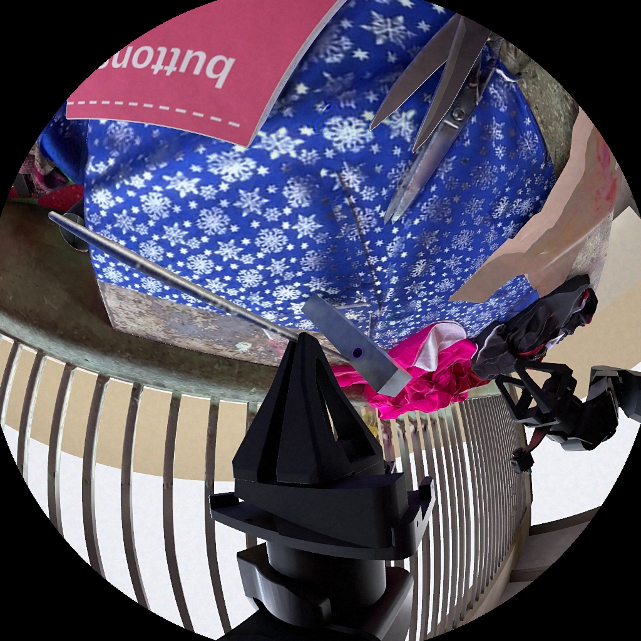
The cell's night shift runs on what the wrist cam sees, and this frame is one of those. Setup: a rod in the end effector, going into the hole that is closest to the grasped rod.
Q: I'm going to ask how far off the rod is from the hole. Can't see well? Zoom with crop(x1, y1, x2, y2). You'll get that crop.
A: crop(320, 320, 420, 420)
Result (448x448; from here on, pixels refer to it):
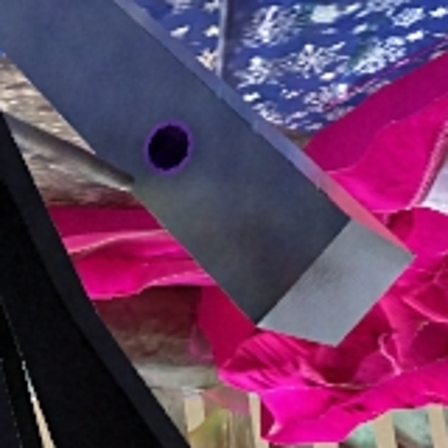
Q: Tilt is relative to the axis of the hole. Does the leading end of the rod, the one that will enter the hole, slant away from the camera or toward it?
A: away
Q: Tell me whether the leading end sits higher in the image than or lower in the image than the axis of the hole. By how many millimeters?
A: 8.6 mm lower
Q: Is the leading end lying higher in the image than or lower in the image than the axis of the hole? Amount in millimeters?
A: 8.6 mm lower
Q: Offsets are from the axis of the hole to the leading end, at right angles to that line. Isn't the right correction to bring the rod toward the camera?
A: Yes
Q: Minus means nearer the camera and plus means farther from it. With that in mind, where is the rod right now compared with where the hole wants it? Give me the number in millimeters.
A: +3.5 mm
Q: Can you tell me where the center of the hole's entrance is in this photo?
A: (168, 147)
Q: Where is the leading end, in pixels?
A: (130, 183)
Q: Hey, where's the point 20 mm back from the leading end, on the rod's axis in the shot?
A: (76, 160)
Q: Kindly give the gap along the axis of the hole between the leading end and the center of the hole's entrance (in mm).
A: 0.2
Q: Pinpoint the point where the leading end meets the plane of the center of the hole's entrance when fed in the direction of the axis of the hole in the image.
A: (131, 184)
